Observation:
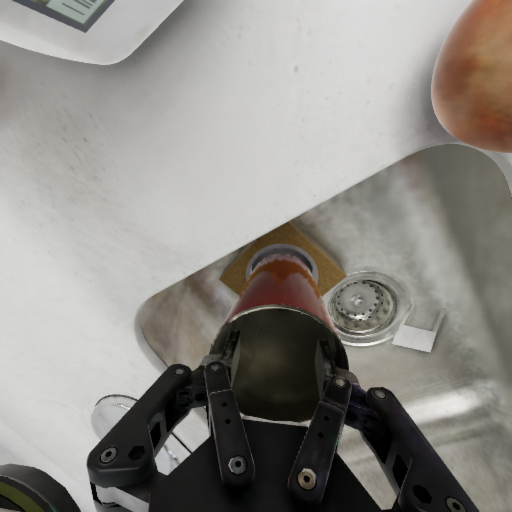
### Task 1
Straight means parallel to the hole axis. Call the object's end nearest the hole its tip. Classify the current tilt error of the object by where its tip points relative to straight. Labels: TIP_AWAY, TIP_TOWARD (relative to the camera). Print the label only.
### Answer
TIP_AWAY
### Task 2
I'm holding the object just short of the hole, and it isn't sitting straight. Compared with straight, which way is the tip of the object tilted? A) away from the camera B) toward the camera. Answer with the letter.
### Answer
A
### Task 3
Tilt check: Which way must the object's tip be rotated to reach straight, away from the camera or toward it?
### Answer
The tip must be rotated 6° toward the camera.
